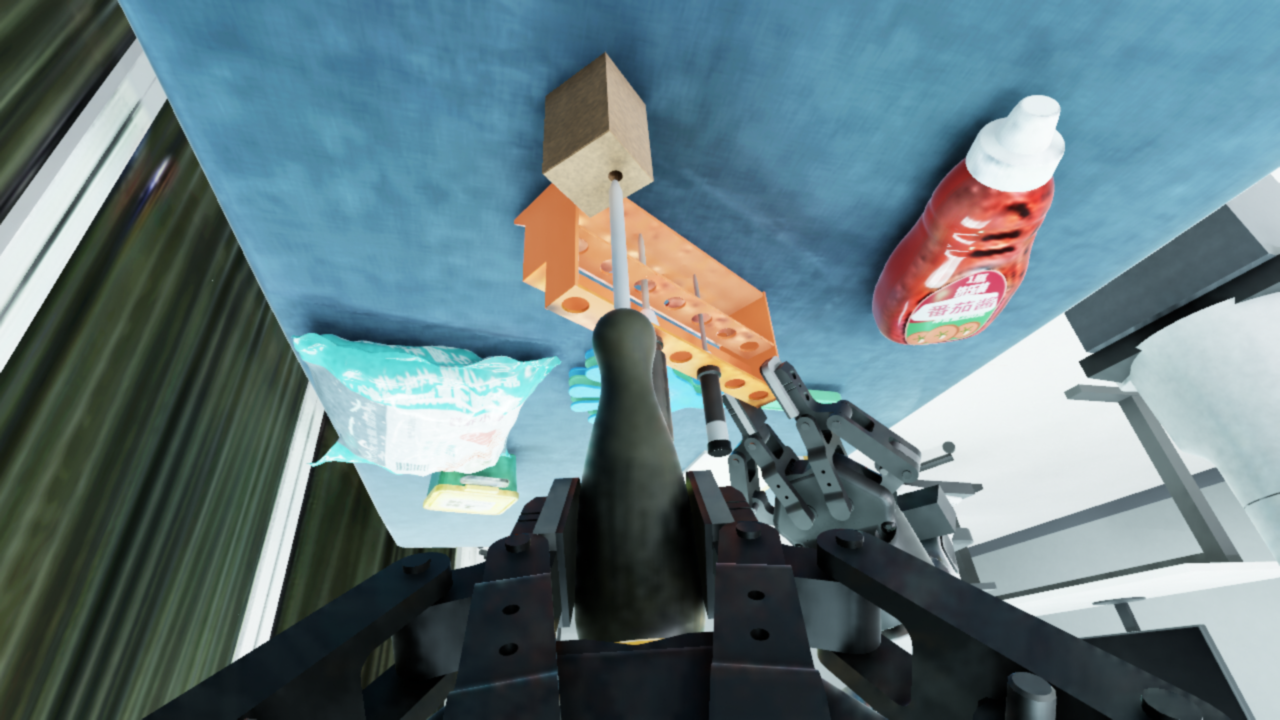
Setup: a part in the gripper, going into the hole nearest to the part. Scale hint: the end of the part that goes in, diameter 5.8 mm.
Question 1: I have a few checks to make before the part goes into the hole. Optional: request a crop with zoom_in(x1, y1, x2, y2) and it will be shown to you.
zoom_in(580, 160, 690, 270)
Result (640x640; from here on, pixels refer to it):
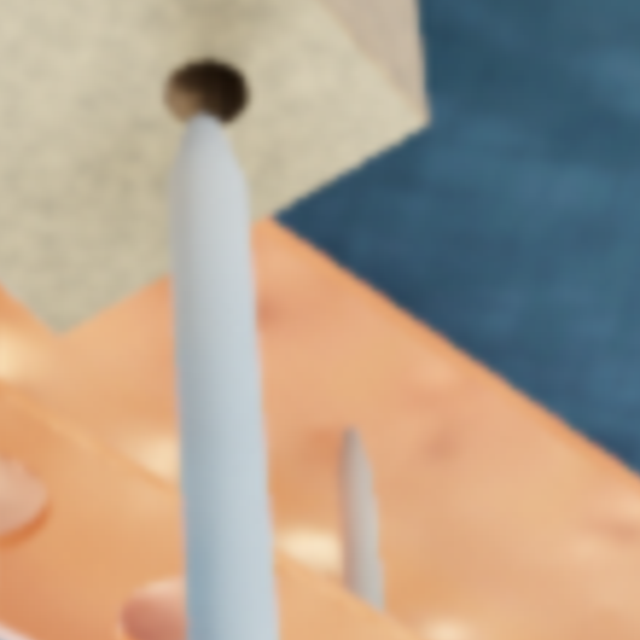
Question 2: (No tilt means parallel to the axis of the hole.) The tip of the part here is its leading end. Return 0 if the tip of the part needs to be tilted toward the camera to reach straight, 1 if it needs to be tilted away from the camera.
0
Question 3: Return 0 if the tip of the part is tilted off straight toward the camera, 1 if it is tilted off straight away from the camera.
1
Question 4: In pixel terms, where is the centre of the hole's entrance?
[206, 94]
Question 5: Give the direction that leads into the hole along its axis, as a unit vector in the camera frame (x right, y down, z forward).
[-0.06, -0.85, 0.52]
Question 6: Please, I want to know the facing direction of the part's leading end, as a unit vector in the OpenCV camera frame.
[-0.06, -0.80, 0.60]
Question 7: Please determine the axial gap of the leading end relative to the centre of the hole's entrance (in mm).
4.0
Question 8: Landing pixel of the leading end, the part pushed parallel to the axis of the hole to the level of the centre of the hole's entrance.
[201, 91]
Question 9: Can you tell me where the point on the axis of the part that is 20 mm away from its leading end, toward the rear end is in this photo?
[213, 302]
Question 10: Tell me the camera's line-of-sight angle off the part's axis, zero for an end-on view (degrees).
35
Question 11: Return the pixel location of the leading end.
[203, 129]
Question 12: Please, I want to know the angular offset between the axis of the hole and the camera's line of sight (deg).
40
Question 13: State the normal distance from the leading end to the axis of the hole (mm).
0.4
